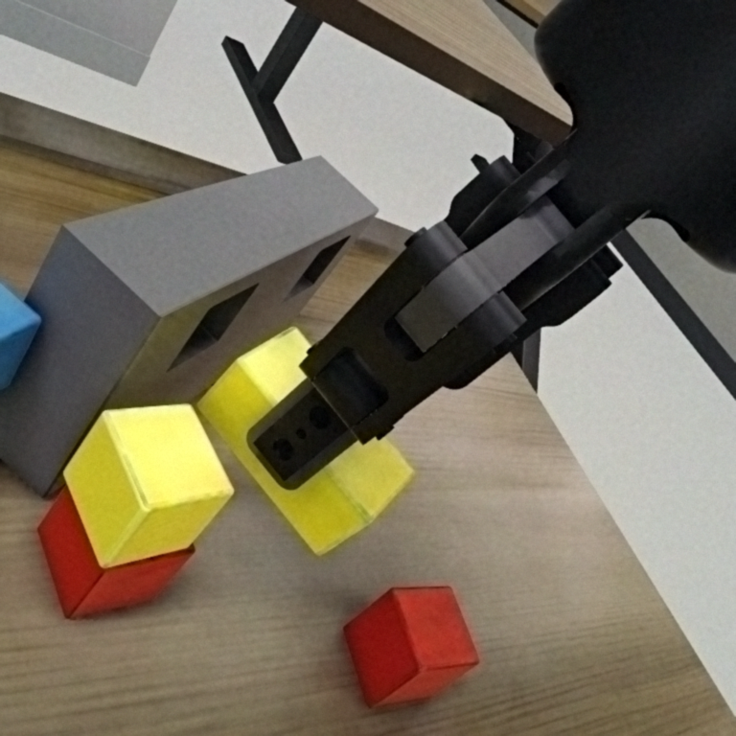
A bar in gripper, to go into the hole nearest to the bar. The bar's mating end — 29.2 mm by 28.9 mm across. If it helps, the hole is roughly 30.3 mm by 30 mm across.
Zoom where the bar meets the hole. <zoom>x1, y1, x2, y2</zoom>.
<zoom>0, 240, 440, 680</zoom>
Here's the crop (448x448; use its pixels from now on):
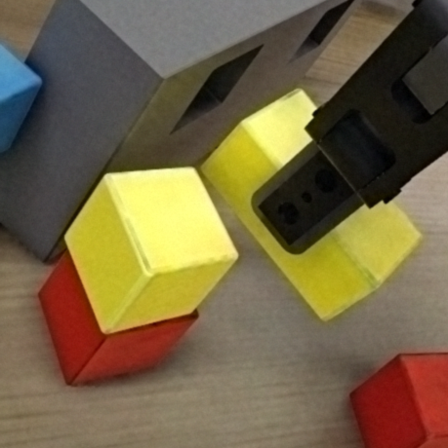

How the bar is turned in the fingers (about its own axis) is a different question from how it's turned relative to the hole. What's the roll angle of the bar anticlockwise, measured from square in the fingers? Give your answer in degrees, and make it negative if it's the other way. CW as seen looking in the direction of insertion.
12

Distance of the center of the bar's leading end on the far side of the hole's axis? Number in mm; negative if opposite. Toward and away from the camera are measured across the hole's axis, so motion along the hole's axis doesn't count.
-2.9

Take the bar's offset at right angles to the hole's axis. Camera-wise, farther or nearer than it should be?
Nearer

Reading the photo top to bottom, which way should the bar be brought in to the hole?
Toward the top

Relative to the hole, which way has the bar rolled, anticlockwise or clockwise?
anticlockwise

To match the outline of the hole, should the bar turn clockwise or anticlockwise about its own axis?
clockwise

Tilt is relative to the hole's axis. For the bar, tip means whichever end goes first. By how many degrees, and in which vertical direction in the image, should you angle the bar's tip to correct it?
7° down

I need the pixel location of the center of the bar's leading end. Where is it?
(249, 126)

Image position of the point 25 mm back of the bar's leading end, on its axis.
(300, 188)

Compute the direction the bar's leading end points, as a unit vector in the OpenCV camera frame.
[-0.64, -0.77, 0.04]

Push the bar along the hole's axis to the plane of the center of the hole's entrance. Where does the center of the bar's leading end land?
(212, 91)

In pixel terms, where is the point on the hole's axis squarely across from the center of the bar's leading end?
(254, 123)

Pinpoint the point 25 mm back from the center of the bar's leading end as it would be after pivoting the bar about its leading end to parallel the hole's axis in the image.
(308, 181)
